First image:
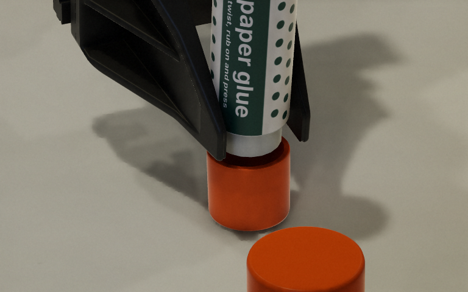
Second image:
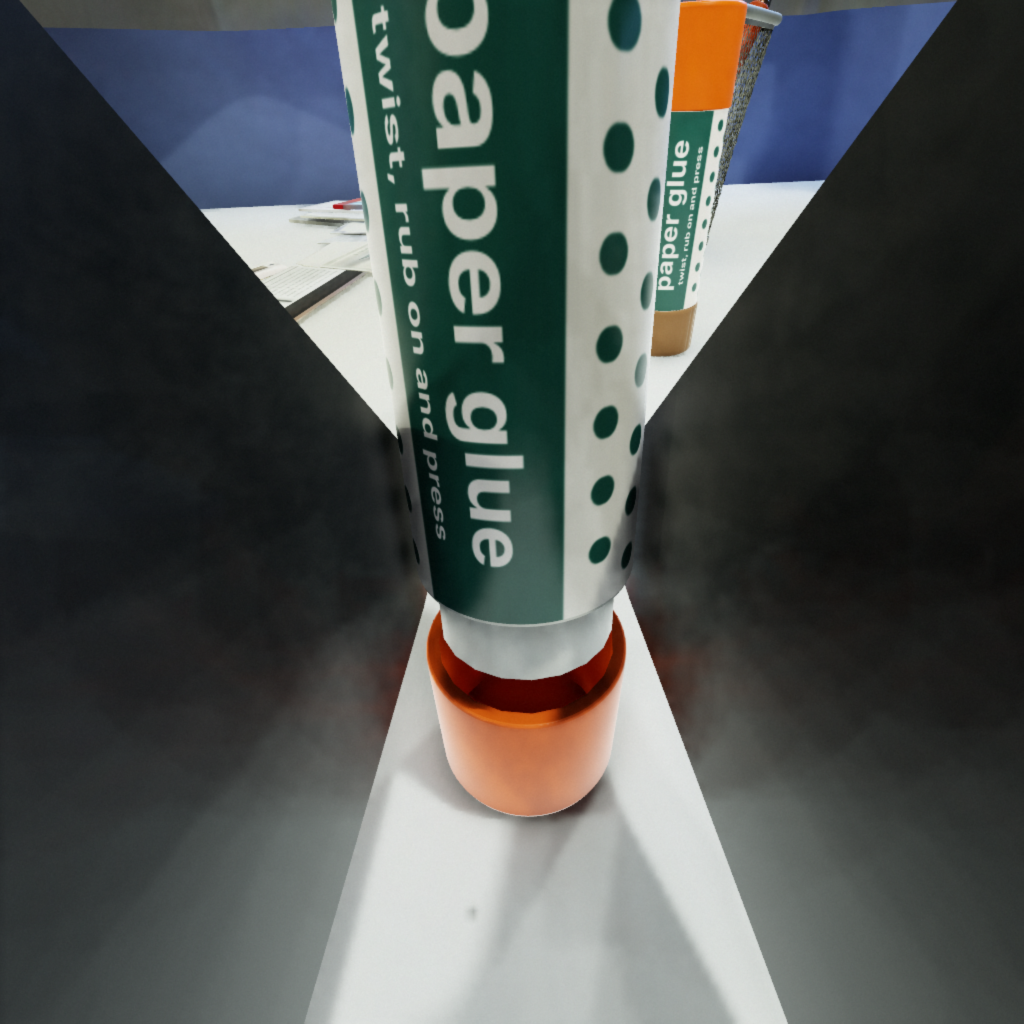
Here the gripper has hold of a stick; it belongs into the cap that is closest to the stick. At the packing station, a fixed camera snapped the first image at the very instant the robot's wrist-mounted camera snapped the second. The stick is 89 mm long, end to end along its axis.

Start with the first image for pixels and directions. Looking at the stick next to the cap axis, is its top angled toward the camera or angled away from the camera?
toward

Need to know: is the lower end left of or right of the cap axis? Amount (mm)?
left, 0.3 mm

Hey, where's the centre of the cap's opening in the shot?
x=248, y=147

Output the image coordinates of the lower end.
x=247, y=135

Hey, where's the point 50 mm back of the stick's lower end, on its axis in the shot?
x=254, y=14

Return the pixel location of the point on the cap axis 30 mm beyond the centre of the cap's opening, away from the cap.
x=246, y=71

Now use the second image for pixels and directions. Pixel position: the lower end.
x=526, y=615

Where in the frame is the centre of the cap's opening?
x=525, y=636

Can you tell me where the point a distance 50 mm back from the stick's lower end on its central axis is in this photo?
x=512, y=204

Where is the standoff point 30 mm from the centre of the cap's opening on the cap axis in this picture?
x=521, y=459

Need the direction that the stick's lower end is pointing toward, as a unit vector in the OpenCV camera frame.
[0.04, 0.86, 0.50]

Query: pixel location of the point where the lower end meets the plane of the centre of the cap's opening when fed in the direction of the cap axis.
x=526, y=637

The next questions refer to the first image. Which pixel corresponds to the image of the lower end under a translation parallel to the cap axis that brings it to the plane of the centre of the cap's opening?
x=247, y=147

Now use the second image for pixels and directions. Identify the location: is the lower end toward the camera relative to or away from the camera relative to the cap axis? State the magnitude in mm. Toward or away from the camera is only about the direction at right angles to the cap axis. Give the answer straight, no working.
toward, 0.2 mm
